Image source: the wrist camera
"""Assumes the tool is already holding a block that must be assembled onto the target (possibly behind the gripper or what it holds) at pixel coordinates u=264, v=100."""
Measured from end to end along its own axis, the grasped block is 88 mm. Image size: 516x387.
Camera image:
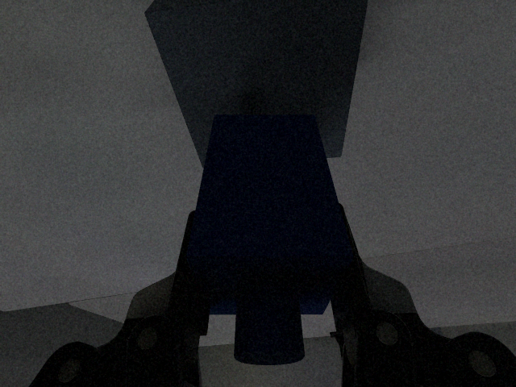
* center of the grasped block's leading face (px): (263, 153)
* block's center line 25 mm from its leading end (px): (264, 190)
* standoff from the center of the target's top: 0.0254 m
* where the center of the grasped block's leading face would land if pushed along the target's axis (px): (262, 123)
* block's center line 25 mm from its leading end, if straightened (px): (264, 192)
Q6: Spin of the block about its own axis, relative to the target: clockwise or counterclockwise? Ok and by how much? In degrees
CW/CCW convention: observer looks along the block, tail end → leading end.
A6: 6.5 degrees clockwise
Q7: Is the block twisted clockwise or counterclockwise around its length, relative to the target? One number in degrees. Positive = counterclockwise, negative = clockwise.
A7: -6.5
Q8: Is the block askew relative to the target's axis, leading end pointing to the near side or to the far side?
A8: far side
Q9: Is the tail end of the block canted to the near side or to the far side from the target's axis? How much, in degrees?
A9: 2.6 degrees to the near side
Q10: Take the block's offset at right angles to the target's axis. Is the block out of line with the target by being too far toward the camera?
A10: No
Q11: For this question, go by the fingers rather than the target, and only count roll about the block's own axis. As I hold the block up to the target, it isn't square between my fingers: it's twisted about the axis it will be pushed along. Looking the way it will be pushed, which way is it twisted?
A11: Clockwise
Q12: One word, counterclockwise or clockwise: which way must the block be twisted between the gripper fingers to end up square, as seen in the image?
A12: counterclockwise
